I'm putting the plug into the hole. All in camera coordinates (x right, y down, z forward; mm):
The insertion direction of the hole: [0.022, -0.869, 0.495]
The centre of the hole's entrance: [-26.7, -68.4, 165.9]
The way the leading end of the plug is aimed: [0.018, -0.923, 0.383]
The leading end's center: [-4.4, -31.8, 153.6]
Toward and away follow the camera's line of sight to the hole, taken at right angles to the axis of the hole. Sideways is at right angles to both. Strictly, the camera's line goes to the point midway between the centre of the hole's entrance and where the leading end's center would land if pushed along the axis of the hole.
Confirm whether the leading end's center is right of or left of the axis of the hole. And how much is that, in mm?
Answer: Right, 24 mm

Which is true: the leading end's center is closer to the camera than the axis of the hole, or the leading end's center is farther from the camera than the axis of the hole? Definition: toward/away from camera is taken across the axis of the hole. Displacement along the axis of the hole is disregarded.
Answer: Farther

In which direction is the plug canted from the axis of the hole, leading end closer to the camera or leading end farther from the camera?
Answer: Closer

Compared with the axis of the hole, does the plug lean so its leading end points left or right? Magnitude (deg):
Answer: Left, 1°
